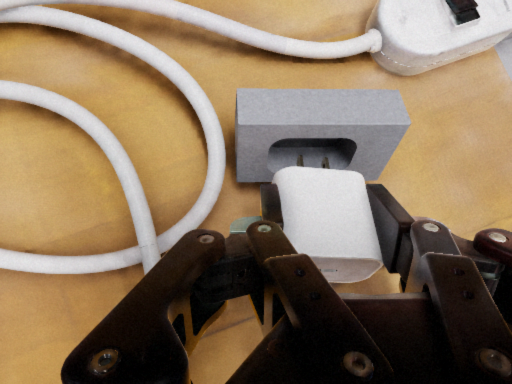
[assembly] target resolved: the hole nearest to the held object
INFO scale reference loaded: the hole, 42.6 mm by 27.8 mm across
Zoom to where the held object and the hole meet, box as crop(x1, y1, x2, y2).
crop(220, 70, 440, 290)
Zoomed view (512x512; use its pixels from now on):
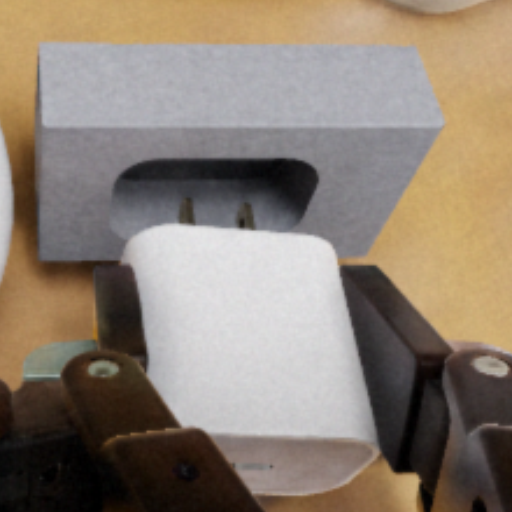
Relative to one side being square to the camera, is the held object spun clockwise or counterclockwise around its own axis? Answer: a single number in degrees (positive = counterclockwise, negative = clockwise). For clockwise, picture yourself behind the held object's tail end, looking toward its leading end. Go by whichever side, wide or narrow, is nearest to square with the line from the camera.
-21
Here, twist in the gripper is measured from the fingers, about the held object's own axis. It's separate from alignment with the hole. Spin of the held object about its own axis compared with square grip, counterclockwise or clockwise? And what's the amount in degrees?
clockwise, 8 degrees
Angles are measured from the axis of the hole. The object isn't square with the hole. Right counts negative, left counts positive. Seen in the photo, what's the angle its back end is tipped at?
2°
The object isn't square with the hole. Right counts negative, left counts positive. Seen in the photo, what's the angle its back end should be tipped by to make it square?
-2°
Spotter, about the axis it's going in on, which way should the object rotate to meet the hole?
Counterclockwise
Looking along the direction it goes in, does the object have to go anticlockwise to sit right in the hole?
Yes
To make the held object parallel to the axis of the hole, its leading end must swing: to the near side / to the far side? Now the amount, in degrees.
near side, 1 degree
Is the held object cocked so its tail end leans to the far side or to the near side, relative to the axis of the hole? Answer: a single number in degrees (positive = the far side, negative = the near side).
-1
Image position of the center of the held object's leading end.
(213, 205)
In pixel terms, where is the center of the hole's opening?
(211, 202)
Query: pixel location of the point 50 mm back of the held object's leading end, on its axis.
(243, 425)
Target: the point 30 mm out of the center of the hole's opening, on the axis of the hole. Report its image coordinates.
(233, 326)
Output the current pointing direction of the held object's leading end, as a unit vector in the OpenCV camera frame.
[-0.02, -0.83, 0.55]
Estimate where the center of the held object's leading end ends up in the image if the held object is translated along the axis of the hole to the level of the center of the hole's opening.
(213, 204)
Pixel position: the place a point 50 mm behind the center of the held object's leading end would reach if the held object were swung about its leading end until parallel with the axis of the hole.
(252, 427)
